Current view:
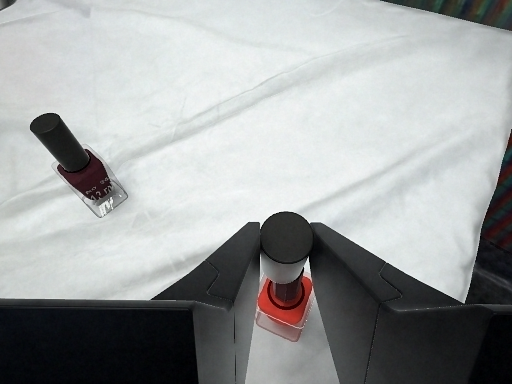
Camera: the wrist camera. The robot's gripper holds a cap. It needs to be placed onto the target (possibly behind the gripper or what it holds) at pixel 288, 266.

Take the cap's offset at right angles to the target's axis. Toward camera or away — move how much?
0.9 mm toward the camera.
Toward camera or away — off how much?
0.9 mm away from the camera.
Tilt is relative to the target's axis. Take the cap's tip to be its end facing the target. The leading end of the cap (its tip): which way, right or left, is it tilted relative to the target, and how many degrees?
Left, 1.8°
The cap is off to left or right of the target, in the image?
Left
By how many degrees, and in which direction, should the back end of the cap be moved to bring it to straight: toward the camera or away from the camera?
8.3°, away from the camera
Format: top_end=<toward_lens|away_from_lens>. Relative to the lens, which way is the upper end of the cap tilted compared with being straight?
top_end=toward_lens
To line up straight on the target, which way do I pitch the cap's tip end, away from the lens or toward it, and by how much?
Toward the lens, 8.3°
